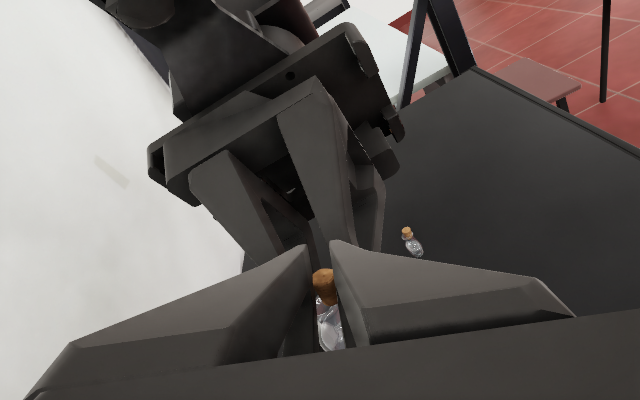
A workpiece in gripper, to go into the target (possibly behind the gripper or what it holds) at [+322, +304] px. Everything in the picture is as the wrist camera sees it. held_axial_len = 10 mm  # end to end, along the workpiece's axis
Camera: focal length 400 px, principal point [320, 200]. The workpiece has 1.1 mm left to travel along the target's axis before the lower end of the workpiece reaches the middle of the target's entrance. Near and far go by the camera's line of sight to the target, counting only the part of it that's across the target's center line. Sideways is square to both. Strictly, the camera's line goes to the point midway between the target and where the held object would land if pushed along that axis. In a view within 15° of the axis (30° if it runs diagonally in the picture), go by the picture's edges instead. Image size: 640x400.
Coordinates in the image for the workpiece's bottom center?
[332, 301]
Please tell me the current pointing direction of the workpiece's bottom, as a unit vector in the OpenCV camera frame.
[0.31, 0.84, 0.45]
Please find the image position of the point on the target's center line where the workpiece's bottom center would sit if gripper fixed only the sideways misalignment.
[320, 302]
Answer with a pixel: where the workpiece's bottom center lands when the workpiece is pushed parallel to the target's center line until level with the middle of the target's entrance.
[334, 303]
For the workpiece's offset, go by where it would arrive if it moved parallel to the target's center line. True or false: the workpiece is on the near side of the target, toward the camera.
True
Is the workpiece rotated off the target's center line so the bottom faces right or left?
left
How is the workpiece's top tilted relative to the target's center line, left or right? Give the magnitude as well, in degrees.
right, 13 degrees
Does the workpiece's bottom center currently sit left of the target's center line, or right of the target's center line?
right
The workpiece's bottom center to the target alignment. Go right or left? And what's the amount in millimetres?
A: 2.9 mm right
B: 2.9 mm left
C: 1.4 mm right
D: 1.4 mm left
B
